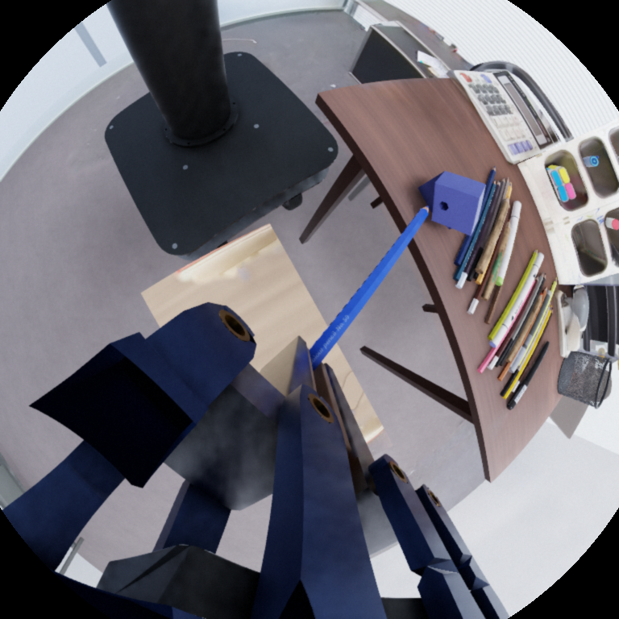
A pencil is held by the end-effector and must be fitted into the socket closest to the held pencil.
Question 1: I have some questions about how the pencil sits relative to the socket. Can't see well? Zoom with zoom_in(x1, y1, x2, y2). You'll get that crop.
zoom_in(380, 140, 480, 240)
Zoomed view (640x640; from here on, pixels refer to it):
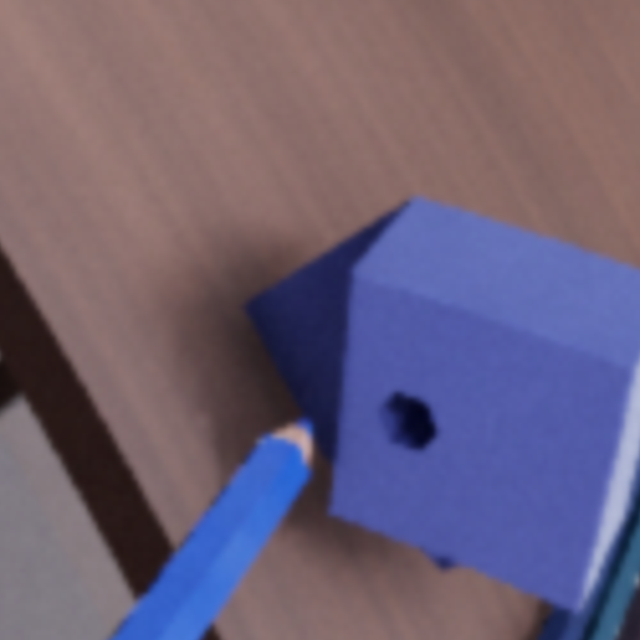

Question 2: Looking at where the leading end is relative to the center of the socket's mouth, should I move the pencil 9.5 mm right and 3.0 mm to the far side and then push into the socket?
No. Swing the pencil's tail end 8.5 degrees to the far side, pivoting on its leading end. Then make that move, and push it straight in.
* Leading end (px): (307,424)
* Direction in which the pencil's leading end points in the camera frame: [0.60, -0.66, 0.45]
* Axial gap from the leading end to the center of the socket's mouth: 18.3 mm
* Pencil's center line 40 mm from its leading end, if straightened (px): (163,606)
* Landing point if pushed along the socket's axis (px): (358,359)
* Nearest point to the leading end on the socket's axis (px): (359,491)
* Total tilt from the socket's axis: 8.6 degrees
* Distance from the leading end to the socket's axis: 9.9 mm
